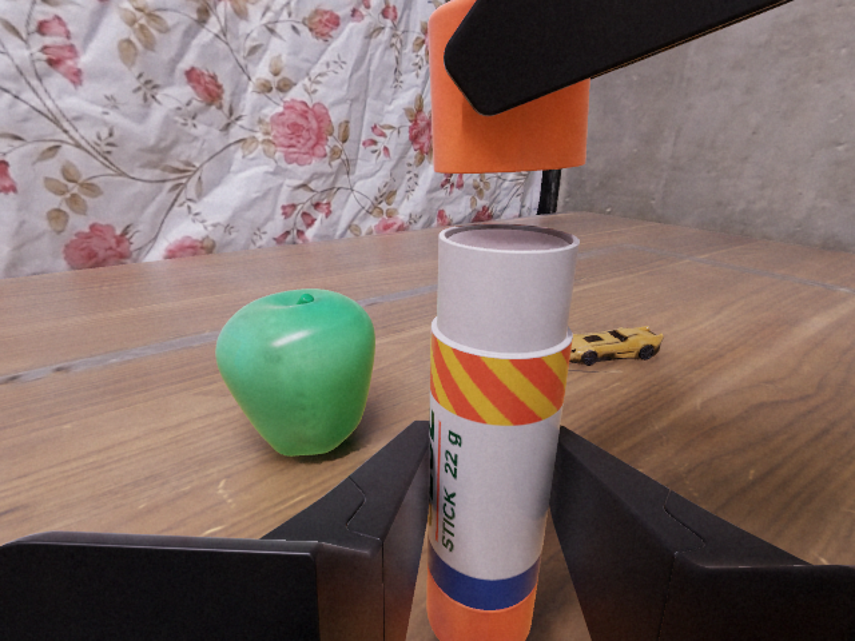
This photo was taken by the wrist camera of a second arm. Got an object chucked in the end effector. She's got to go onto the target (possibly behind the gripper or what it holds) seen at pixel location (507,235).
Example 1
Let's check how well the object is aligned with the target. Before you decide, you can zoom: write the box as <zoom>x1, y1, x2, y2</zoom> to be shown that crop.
<zoom>390, 60, 690, 360</zoom>
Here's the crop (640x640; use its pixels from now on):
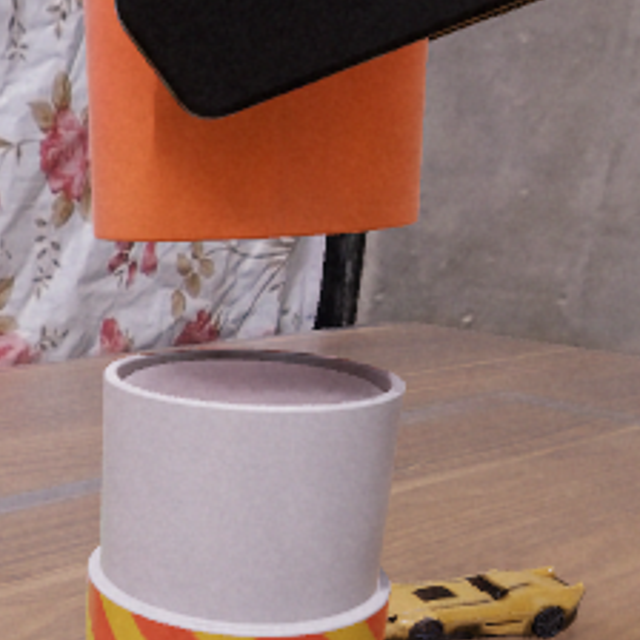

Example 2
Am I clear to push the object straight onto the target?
Not yet. Swing the object's upper end 4 degrees to the right, pivoting on its bottom. Shift the object 1.0 mm to the right and 7.7 mm nearer to the camera. Then push it straight on.

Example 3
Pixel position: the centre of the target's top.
(251, 373)

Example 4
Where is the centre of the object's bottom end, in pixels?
(250, 228)

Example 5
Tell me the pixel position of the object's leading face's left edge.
(94, 236)

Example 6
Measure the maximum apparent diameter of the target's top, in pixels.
299 px

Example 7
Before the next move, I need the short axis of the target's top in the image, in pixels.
58 px

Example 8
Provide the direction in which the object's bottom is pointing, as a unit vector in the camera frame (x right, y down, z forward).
[0.06, 0.93, 0.36]

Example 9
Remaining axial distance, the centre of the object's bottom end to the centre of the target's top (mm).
11.0 mm

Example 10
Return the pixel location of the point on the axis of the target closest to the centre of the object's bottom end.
(263, 234)

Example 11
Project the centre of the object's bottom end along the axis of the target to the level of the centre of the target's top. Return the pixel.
(241, 356)

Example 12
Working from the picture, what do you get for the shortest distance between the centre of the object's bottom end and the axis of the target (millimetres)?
7.7 mm
